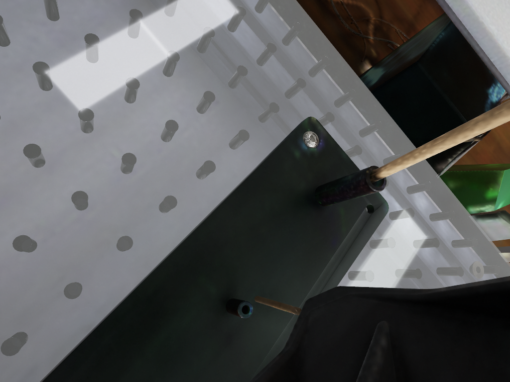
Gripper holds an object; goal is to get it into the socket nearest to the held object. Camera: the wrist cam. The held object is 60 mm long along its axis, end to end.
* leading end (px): (256, 298)
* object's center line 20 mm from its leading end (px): (280, 306)
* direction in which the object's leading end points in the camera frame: [-0.40, 0.15, 0.90]
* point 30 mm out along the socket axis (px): (282, 319)
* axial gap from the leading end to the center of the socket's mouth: 0.3 mm
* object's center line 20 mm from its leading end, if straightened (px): (280, 302)
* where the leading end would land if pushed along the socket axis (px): (256, 298)
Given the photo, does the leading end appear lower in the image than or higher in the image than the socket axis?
higher
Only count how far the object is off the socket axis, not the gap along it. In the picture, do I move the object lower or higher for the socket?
Move it lower in the picture.
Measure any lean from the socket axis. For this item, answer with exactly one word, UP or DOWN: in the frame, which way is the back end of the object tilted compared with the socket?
DOWN
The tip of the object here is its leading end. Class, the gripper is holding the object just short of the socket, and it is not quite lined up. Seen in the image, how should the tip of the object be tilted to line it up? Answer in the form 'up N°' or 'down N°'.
down 3°
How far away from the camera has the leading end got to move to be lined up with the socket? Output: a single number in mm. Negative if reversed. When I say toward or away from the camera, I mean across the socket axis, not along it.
-3.5
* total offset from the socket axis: 6.0 mm
